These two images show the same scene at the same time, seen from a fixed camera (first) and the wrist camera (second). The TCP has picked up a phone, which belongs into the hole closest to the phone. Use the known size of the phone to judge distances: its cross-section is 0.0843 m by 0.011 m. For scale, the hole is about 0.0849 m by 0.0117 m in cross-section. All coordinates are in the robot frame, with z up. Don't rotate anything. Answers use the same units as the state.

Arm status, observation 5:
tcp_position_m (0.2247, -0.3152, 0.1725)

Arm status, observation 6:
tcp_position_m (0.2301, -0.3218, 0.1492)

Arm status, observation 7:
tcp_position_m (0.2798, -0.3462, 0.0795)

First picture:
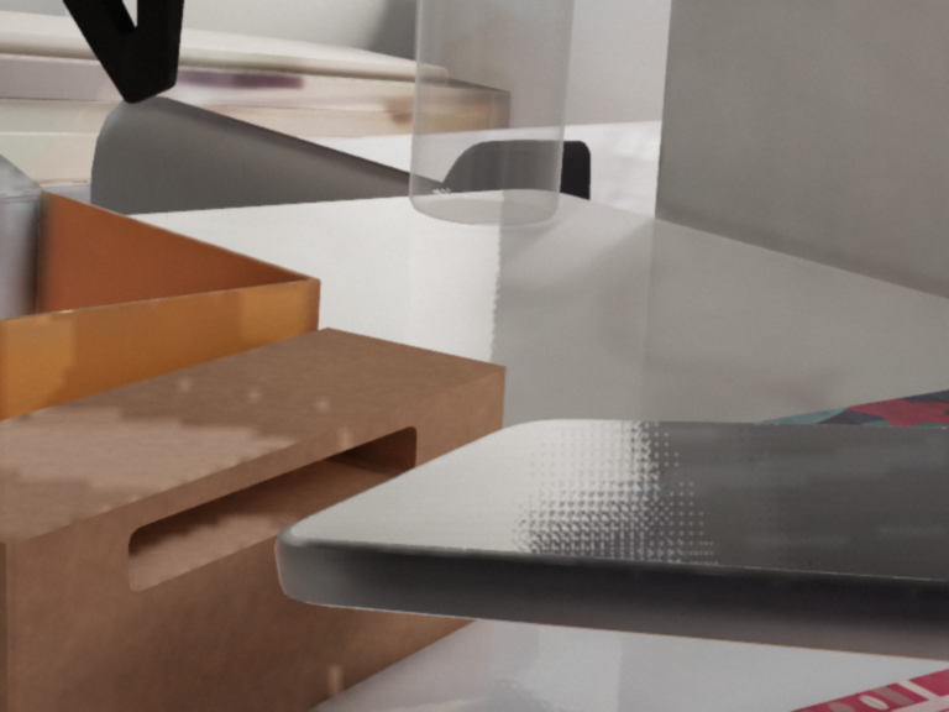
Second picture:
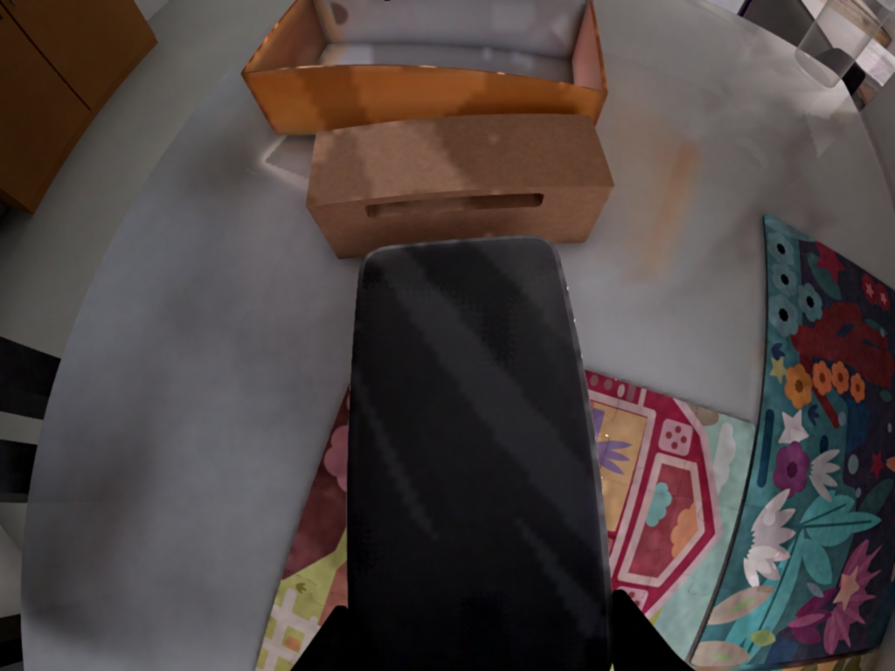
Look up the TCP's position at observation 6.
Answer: (0.2301, -0.3218, 0.1492)
